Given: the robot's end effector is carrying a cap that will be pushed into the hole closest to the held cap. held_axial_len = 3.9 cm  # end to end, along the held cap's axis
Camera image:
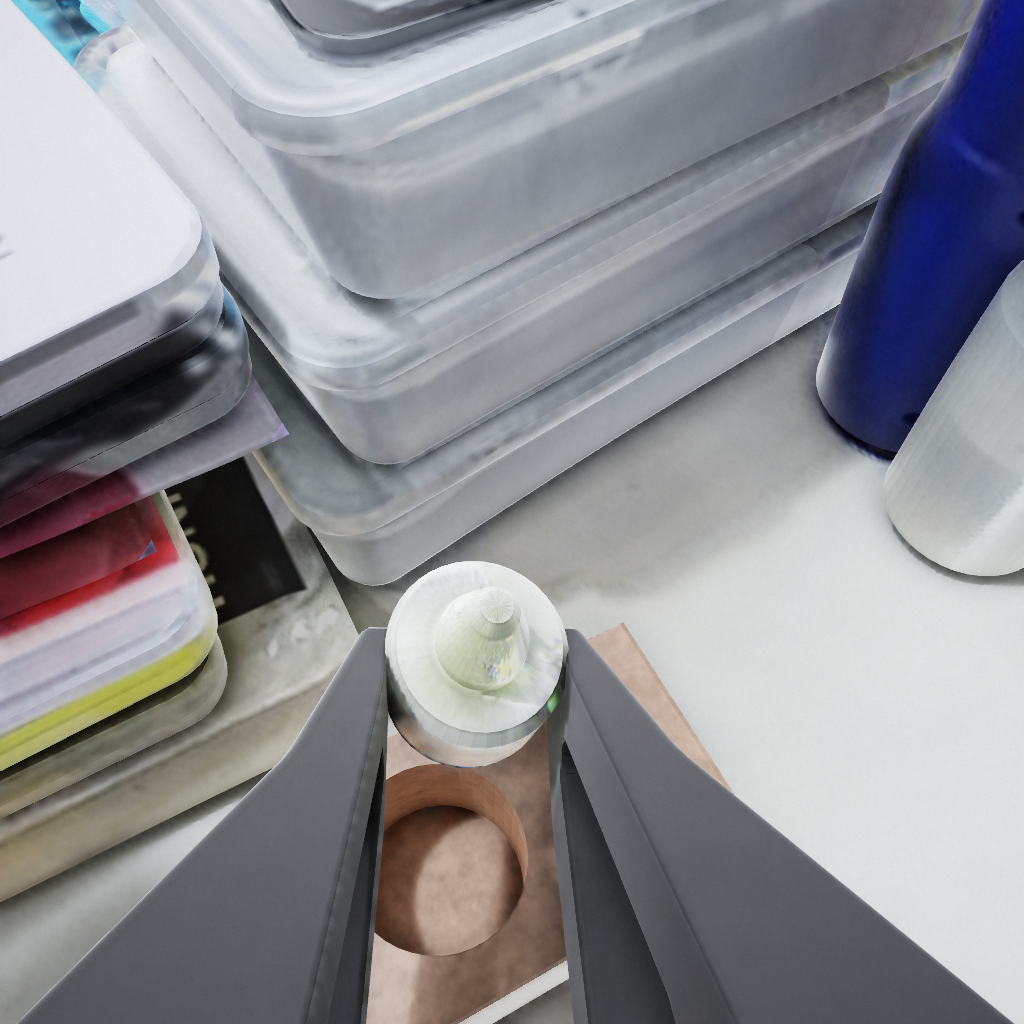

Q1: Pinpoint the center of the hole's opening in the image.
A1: (435, 855)
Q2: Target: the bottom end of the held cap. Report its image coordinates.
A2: (463, 685)
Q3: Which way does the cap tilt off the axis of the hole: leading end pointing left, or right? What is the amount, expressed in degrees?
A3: Left, 4.0°
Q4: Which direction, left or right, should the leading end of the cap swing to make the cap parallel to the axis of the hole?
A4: Right
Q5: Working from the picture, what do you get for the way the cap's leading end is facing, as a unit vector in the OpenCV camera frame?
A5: [-0.11, 0.38, 0.92]
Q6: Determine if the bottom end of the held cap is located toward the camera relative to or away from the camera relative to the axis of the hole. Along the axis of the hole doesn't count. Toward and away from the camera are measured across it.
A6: Away
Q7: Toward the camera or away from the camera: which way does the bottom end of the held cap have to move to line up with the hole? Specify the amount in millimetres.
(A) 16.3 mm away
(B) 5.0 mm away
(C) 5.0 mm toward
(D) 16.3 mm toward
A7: D
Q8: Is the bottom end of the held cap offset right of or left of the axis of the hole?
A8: Right
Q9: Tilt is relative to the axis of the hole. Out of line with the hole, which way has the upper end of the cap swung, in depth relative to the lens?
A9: Toward the lens
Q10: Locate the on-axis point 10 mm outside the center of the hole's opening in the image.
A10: (432, 839)
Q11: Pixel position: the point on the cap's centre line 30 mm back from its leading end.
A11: (482, 625)
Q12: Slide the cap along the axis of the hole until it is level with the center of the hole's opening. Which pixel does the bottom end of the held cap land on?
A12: (467, 744)
